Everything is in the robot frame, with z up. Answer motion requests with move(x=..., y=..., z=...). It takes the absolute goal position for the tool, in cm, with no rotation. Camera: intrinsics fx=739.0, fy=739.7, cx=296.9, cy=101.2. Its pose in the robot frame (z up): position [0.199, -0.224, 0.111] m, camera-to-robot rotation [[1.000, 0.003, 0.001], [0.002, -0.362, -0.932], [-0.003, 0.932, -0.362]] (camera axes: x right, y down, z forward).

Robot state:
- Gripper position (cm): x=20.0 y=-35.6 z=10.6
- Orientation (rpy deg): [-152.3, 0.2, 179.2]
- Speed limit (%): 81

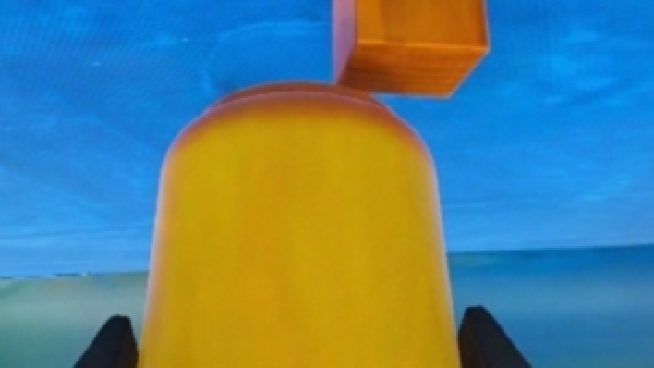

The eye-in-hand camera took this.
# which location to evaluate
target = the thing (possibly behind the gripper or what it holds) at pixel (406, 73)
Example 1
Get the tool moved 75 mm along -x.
move(x=12.5, y=-35.6, z=10.6)
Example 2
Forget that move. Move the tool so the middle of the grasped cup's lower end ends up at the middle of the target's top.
move(x=22.1, y=-35.8, z=9.3)
